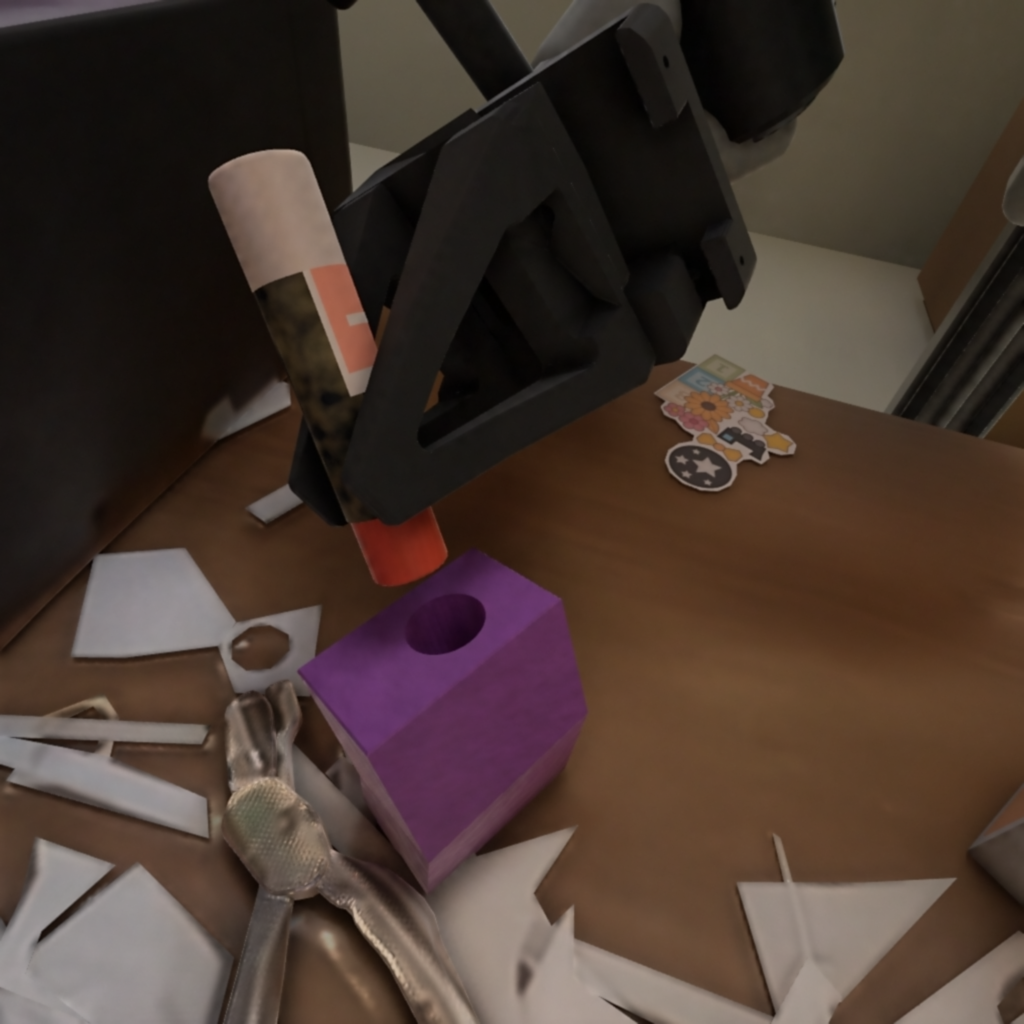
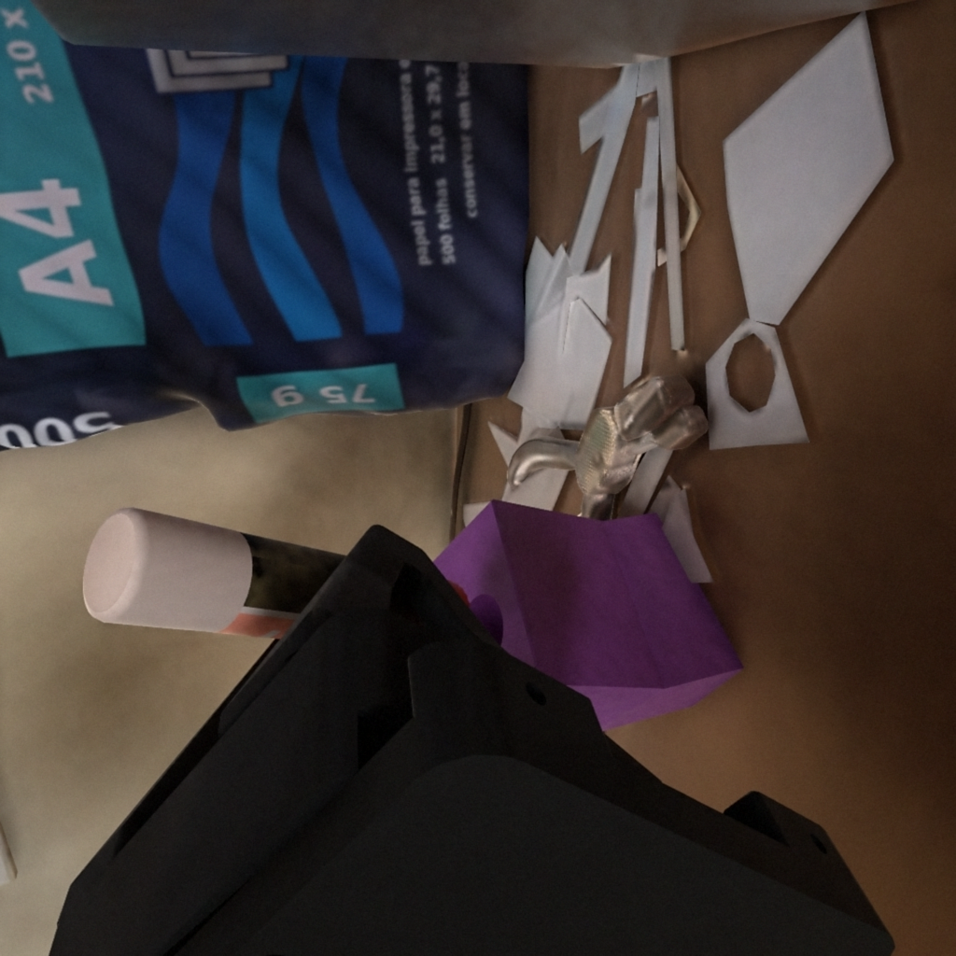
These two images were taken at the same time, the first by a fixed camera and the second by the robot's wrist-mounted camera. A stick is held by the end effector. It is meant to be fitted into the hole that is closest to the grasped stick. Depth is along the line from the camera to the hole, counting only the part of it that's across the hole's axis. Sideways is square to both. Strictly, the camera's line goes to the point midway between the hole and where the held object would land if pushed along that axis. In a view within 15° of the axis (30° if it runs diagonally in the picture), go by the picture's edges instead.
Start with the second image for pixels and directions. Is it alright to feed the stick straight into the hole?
Not yet. Tilt the stick's back end 2.2° toward the bottom of the picture and 17.6° further from the camera, pivoting on its leading end. Move the stick 3 mm toward the bottom of the picture and 4 mm further from the camera. Then push it straight in.
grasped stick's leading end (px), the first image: (412, 569)
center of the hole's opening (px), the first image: (445, 622)
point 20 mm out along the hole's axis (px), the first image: (418, 554)
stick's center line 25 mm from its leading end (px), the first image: (370, 461)
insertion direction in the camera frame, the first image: [0.21, 0.80, 0.56]
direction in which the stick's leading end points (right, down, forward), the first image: [0.30, 0.91, 0.28]
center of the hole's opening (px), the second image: (481, 631)
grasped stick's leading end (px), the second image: (445, 615)
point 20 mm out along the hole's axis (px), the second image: (413, 625)
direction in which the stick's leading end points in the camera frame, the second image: [0.61, 0.24, 0.76]
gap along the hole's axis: 14 mm
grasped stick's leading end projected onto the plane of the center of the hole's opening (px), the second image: (491, 619)
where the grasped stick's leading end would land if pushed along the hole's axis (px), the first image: (430, 614)
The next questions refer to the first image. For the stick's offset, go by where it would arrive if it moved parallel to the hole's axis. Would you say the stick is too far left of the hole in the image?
Yes
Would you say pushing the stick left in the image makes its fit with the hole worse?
Yes
